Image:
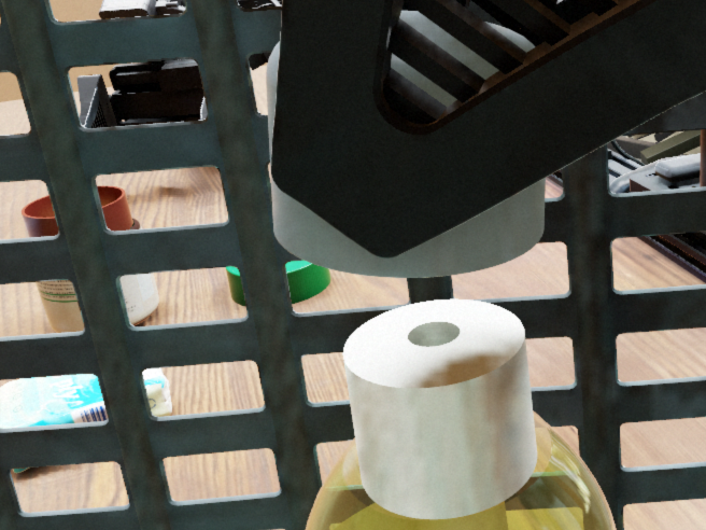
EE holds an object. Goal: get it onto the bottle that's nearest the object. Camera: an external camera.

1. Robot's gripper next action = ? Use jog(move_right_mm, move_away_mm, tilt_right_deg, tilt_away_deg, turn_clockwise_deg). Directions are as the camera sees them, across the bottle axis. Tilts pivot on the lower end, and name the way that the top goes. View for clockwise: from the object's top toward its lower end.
jog(1.1, 12.5, -6, 1, 0)
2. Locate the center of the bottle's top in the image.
(433, 334)
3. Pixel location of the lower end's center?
(411, 223)
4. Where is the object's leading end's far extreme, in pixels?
(407, 182)
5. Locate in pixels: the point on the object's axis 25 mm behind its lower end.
(409, 24)
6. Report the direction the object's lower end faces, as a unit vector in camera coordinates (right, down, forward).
[-0.05, 0.92, 0.38]
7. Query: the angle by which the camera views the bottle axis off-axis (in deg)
62 deg
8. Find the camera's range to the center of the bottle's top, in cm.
13.3 cm
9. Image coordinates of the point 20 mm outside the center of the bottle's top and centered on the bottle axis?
(418, 211)
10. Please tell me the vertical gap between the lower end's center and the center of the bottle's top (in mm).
22.9 mm
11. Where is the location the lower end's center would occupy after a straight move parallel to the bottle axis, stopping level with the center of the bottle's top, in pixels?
(431, 377)
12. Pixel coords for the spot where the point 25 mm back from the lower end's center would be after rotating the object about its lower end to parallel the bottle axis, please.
(385, 25)
